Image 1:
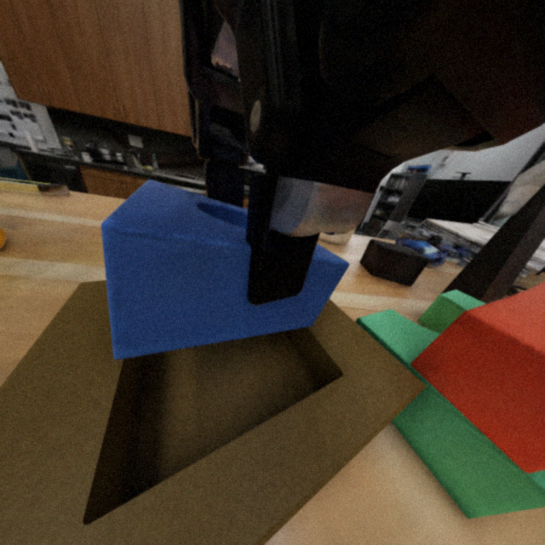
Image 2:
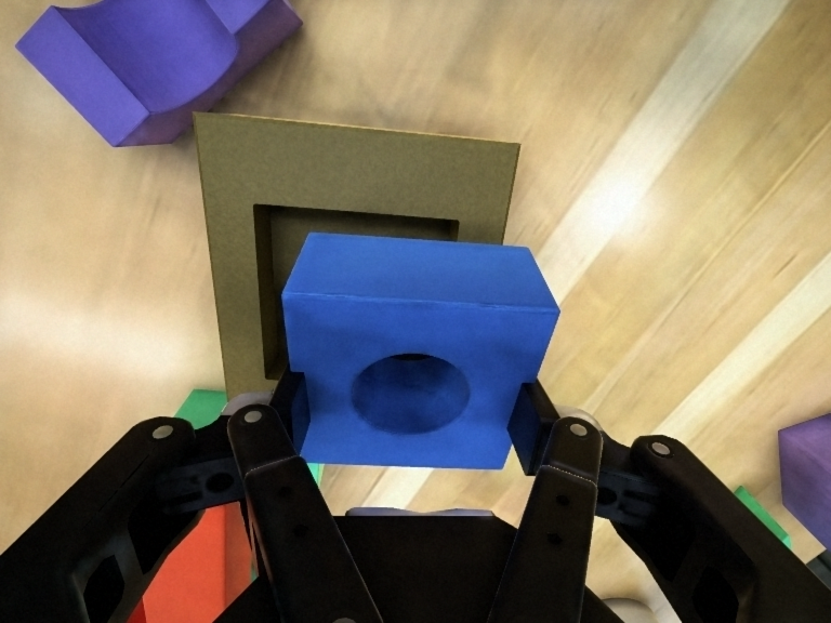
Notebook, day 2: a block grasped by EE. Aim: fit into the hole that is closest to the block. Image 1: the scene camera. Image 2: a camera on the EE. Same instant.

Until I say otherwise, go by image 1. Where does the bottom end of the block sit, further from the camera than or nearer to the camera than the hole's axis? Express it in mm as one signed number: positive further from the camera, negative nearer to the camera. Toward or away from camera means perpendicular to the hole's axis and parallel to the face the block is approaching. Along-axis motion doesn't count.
23.0
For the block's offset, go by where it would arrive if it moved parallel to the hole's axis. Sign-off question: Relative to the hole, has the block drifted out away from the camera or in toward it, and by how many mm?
Out away from the camera, 23.0 mm
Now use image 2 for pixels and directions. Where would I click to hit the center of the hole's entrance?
(355, 306)
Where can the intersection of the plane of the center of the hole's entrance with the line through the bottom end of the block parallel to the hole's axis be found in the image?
(411, 315)
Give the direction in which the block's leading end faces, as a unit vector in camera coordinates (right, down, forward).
[-0.02, -0.60, 0.80]
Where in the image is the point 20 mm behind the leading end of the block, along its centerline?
(412, 360)
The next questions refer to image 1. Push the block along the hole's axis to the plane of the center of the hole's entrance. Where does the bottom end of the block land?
(223, 297)
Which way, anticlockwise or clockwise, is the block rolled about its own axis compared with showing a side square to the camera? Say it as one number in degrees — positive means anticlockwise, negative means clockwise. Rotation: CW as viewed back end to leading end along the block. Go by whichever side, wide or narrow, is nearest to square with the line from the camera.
21
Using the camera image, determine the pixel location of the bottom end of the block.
(223, 284)
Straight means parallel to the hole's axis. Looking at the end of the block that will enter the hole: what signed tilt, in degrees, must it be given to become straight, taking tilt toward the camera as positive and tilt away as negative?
-3°
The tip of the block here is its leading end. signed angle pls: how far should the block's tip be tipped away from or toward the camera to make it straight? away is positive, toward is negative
+3°
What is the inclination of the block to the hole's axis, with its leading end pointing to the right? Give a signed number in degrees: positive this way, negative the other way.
-12
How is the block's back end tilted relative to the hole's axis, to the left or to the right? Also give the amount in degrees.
12° right
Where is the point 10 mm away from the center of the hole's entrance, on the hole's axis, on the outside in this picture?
(229, 313)
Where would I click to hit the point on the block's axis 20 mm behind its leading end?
(232, 251)
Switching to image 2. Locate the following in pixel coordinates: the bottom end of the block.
(411, 325)
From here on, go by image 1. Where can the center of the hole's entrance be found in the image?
(228, 328)
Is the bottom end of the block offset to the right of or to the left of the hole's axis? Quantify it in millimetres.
2.9 mm left
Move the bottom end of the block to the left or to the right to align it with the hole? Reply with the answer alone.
Right
